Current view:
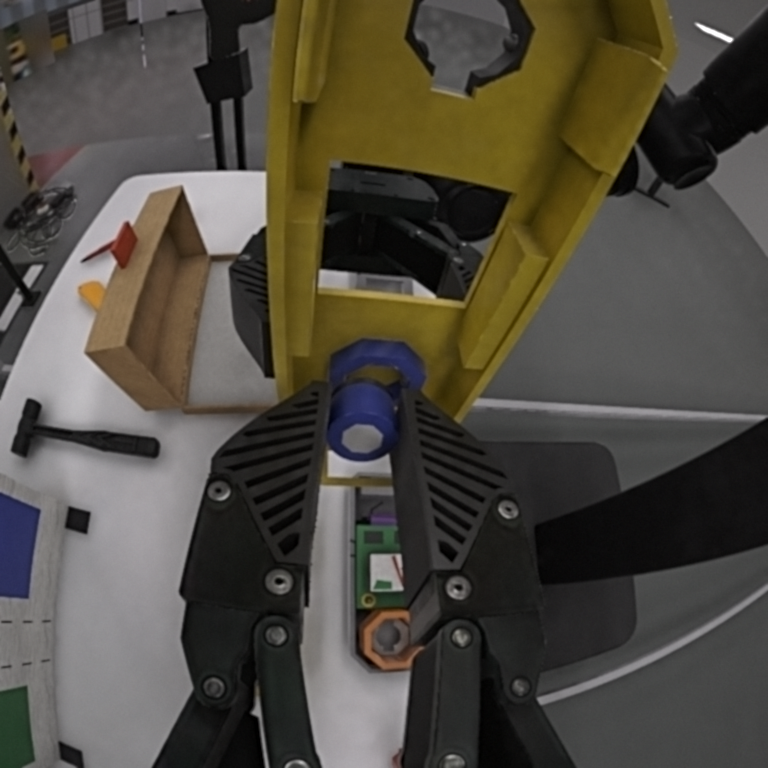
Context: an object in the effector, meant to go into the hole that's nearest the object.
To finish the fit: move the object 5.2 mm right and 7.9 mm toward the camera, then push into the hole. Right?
No. That move goes the wrong way. Swing the object's tail end 18.9° away from the camera, pivoting on its leading end. Shift the object 5.2 mm right and 7.9 mm away from the camera. Then guide it straight in.
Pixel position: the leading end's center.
x=361, y=398
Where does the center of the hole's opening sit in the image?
x=375, y=386
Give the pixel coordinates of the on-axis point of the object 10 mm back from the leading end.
x=361, y=418
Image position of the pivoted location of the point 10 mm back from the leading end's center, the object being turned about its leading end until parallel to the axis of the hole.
x=362, y=424
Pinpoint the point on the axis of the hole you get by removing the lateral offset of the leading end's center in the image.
x=376, y=409
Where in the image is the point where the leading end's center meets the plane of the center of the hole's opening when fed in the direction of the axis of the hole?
x=360, y=374
